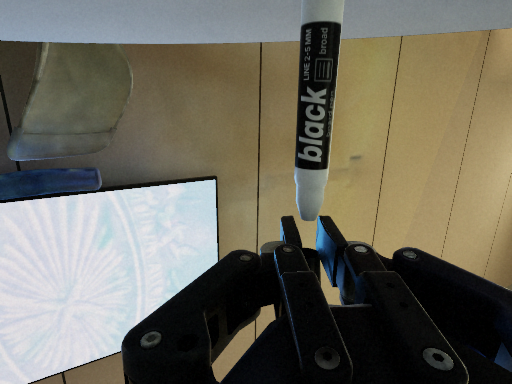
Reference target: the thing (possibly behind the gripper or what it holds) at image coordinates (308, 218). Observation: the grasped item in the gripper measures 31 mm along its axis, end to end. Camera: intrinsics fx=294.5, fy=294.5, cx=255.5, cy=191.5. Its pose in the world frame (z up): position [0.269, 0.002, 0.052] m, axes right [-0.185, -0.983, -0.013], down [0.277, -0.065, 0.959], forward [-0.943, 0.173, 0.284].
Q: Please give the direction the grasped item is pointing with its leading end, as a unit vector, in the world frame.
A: [-0.09, 0.01, -1.00]
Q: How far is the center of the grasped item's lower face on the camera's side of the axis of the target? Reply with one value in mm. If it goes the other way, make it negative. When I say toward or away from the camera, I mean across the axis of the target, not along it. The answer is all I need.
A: 2.5
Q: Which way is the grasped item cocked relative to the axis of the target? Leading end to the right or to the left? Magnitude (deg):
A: Left, 1°
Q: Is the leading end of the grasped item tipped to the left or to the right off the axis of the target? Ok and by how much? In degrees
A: Left, 1°
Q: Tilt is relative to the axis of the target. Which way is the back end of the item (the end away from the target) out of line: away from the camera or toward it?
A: Toward it
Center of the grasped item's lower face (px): (305,252)
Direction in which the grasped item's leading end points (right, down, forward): [0.02, -0.98, -0.19]
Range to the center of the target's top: 16.2 cm
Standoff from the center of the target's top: 19.1 mm
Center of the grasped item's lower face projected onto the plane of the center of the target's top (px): (308,220)
